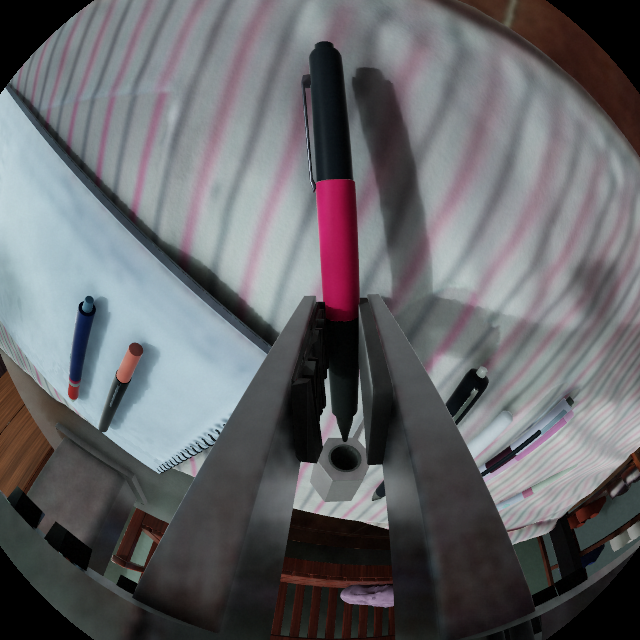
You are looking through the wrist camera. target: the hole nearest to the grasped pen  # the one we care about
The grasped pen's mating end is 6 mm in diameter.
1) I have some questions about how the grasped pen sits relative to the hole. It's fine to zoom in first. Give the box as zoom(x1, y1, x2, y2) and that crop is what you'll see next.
zoom(300, 370, 410, 480)
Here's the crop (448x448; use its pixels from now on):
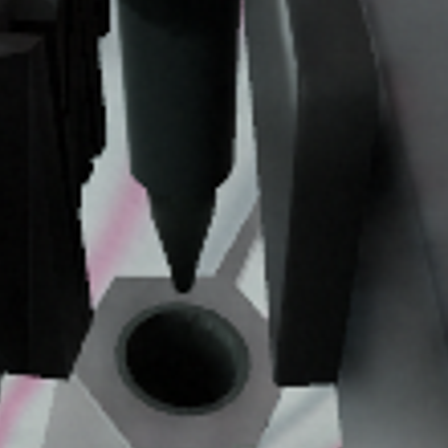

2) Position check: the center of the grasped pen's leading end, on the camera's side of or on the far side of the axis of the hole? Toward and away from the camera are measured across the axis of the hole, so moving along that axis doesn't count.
far side

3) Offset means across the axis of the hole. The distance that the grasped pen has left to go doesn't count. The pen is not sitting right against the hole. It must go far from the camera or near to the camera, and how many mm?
Near to the camera, by 6.8 mm.

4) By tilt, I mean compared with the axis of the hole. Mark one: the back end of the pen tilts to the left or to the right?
left

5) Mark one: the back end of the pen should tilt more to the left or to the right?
right

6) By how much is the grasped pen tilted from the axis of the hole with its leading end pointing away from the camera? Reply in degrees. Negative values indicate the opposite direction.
-5

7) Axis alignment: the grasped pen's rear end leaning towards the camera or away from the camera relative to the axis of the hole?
away
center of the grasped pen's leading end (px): (183, 285)
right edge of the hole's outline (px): (239, 374)
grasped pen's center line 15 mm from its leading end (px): (181, 173)
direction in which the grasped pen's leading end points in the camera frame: [0.06, 0.93, 0.36]
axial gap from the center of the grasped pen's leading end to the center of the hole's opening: 2.1 mm
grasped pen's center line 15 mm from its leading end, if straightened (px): (214, 191)
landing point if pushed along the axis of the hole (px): (179, 297)
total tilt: 14°
